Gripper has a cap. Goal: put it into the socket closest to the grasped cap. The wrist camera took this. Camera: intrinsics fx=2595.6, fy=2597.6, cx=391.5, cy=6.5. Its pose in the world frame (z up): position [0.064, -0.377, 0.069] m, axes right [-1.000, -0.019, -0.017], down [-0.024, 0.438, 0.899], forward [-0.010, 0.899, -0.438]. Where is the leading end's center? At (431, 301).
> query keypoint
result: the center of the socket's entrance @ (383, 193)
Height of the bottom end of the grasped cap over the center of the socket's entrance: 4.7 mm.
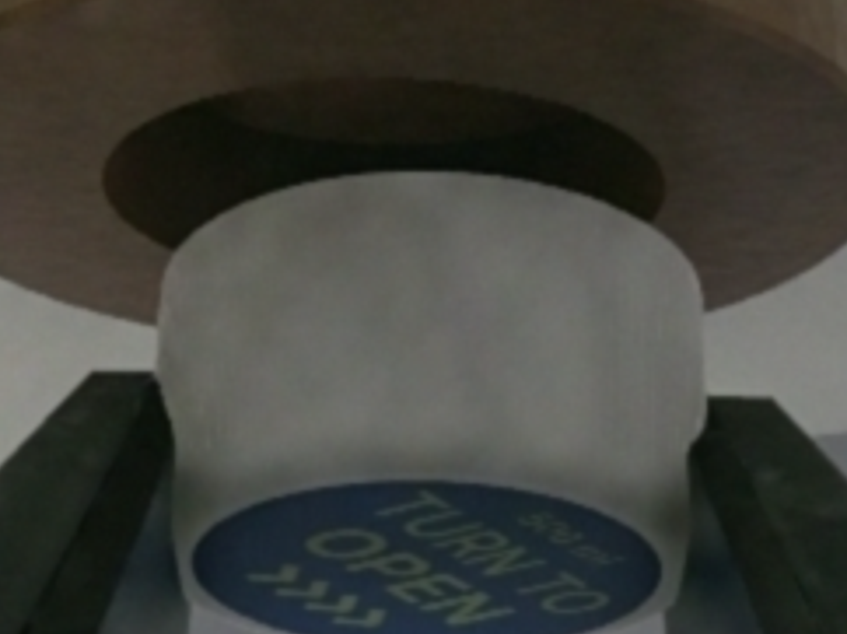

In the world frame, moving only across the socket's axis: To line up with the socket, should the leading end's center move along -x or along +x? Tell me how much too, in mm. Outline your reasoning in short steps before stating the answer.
Move right ≈ -2.7 mm, along [-1.00, -0.02, 0.00]
Move farther from the camera ≈ -4.3 mm, along [-0.02, 1.00, 0.00]
x: -2.7 × -1.0 + -4.3 × -0.02 = 2.8 mm
Answer: +x, 2.8 mm

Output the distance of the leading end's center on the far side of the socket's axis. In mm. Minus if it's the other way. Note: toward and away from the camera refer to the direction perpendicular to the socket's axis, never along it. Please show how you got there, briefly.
Leading end at (431, 301), socket at (383, 193)
Gap along the axis ≈ 4.7 mm
Pushed straight in, it lands at (432, 223)
Its miss has a component of 28.4 px farther from the camera
Scale that way ≈ 6.57 px/mm
Offset = 28.4 / 6.57 = 4.3 mm
Answer: +4.3

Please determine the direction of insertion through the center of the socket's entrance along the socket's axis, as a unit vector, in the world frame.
[0.00, 0.00, -1.00]

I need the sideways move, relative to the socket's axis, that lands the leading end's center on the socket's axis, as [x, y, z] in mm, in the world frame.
[2.8, -4.3, 0.0]

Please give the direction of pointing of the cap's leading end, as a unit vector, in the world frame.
[-0.01, 0.12, -0.99]

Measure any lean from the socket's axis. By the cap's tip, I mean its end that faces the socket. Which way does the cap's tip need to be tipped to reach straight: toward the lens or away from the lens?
Toward the lens, by 7°.

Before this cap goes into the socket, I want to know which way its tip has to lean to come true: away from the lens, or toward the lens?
Toward the lens
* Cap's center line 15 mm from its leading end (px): (426, 556)
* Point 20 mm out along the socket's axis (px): (376, 551)
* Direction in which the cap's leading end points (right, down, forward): [0.02, -0.84, 0.55]
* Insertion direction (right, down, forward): [0.02, -0.90, 0.44]
